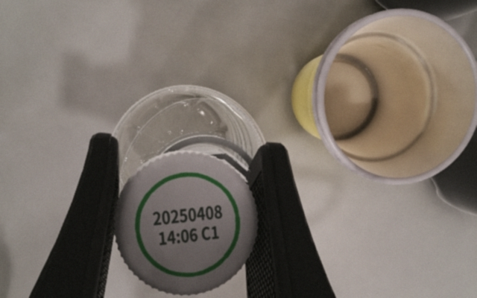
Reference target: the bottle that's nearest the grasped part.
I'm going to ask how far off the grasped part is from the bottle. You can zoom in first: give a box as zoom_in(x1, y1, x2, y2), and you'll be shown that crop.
zoom_in(20, 18, 300, 298)
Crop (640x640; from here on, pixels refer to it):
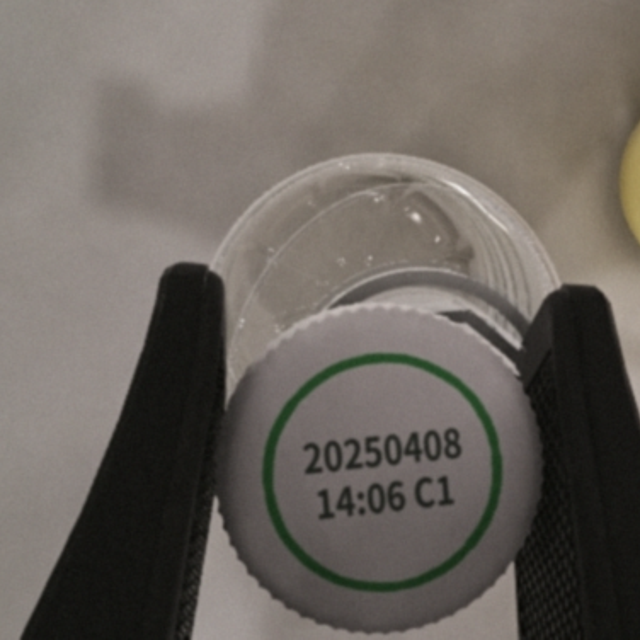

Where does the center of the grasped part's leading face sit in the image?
(373, 452)

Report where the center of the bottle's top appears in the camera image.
(434, 425)

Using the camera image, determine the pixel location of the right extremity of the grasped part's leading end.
(521, 447)

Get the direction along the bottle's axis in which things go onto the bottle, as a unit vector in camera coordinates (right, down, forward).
[-0.17, -0.09, 0.98]

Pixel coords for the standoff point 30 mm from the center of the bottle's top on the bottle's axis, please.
(476, 494)

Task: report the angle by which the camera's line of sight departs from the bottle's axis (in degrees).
13

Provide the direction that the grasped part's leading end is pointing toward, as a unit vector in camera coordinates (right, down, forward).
[-0.17, -0.01, 0.99]

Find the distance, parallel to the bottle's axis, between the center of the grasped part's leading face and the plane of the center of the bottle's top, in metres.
Hard to tell from nearly end-on: about 0.000 to 0.014 m. A side view would settle it.

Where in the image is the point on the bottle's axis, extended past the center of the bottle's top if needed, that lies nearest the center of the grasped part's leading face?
(437, 430)

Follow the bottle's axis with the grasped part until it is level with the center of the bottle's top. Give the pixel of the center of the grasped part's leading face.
(371, 446)

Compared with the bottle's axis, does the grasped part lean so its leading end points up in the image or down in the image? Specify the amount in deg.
5° down

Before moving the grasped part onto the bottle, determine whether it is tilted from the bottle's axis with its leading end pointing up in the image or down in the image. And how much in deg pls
5° down

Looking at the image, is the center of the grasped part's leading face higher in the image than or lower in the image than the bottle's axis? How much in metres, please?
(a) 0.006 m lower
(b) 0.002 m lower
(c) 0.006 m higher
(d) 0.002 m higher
b

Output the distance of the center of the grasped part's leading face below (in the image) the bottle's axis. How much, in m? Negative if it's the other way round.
0.002

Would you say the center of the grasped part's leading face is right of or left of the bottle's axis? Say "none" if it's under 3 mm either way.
Left

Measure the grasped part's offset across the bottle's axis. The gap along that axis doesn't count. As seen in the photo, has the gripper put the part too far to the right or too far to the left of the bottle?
It has put it too far to the left.

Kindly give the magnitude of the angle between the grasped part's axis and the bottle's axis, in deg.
5
